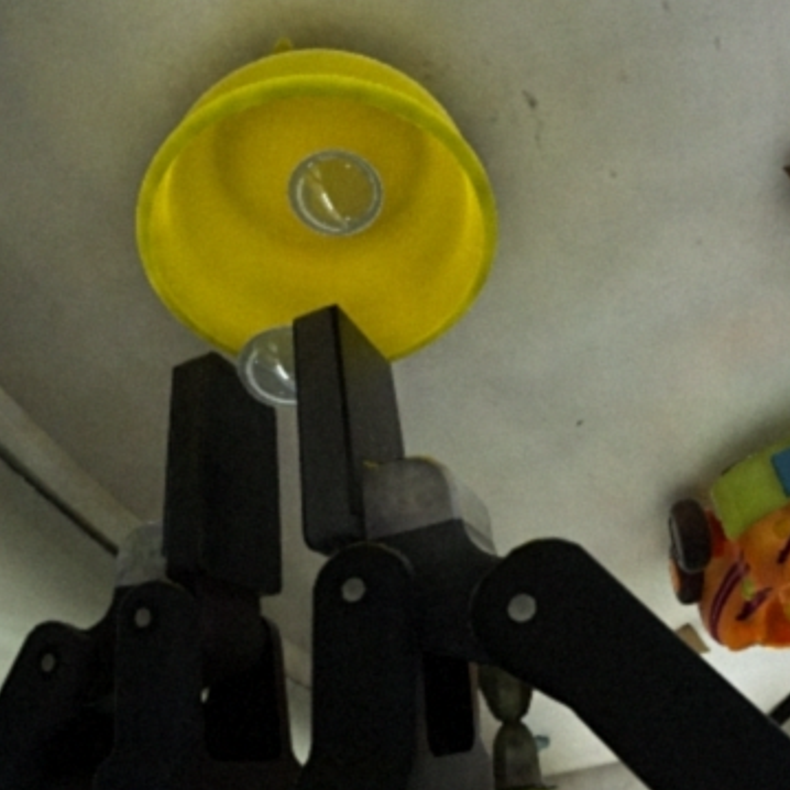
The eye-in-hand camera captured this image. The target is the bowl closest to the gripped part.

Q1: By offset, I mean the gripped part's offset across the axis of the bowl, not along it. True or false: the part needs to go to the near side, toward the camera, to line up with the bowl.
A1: True
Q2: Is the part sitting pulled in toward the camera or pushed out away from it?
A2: Pushed out away from the camera, 19.6 mm.
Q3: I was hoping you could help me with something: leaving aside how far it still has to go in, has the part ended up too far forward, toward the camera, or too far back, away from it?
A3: back
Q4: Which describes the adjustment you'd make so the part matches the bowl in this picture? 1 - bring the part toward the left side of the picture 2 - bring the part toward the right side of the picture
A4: 2
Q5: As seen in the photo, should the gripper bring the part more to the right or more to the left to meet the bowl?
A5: It should bring it more to the right.
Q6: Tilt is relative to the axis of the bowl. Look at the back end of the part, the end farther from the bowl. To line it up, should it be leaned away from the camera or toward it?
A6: Toward it
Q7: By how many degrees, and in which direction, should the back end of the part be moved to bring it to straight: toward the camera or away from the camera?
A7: 7°, toward the camera
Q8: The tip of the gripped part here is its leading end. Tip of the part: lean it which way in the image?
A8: Right
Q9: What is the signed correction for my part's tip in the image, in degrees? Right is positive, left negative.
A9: 4°
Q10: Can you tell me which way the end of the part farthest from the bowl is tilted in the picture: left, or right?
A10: Right
